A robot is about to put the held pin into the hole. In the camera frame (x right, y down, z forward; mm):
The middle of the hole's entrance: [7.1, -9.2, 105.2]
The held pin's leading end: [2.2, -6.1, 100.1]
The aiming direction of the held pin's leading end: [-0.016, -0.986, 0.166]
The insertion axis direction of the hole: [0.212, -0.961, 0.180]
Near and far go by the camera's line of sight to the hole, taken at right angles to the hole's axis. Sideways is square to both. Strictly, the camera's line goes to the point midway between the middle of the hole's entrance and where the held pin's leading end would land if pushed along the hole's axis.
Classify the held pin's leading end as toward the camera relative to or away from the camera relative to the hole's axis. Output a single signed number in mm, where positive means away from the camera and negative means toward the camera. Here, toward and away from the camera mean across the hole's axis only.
-4.4
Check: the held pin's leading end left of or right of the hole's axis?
Left
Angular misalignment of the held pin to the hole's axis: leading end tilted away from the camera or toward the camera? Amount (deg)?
Toward, 1°
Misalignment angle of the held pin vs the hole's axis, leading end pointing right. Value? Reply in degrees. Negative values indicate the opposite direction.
-13
